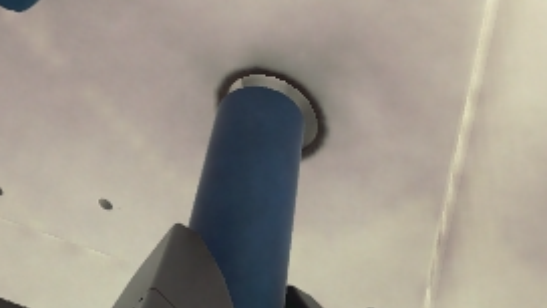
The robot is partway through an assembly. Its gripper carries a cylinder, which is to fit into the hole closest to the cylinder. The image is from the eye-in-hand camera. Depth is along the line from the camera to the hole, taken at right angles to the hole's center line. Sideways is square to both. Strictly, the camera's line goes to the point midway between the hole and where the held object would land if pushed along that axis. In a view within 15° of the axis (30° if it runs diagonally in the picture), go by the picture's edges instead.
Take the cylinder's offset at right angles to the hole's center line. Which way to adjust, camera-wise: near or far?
Far.
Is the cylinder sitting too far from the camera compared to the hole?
No
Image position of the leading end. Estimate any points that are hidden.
(260, 118)
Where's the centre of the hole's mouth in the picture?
(270, 116)
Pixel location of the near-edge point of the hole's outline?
(288, 84)
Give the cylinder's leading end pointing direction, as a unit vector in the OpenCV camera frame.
[0.08, -0.56, 0.83]
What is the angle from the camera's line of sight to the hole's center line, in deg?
44.9°
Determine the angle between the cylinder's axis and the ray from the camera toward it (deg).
44.6°
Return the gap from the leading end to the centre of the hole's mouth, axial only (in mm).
6 mm
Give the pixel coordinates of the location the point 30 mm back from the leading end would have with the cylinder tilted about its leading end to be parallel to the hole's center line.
(182, 249)
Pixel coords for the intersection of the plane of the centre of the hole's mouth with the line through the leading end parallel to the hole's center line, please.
(273, 97)
